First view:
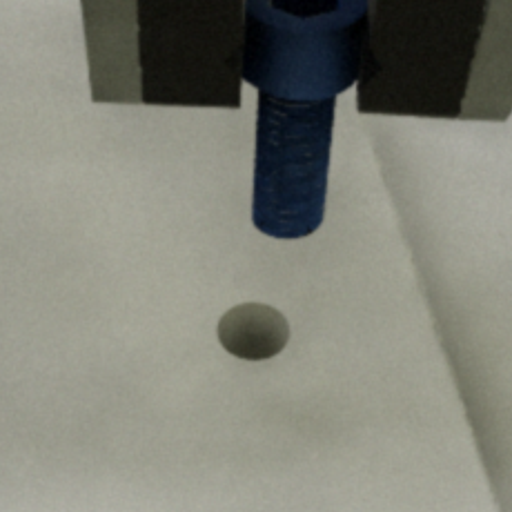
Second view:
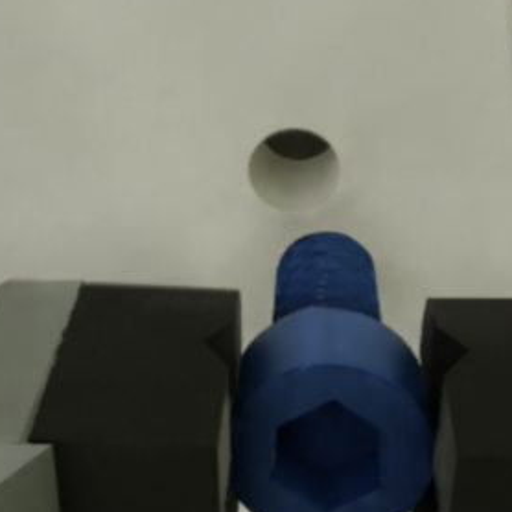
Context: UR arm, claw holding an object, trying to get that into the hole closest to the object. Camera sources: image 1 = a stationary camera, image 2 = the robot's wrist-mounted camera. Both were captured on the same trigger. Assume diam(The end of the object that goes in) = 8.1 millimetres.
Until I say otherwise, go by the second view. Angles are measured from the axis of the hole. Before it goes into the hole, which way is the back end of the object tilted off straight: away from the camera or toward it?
The back end is tilted 6° toward the camera.
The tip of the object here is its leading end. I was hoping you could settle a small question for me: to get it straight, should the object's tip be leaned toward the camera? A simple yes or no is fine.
Yes
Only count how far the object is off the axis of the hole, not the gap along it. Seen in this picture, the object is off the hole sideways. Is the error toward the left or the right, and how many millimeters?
Toward the right, 3.3 mm
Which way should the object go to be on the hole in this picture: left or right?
left
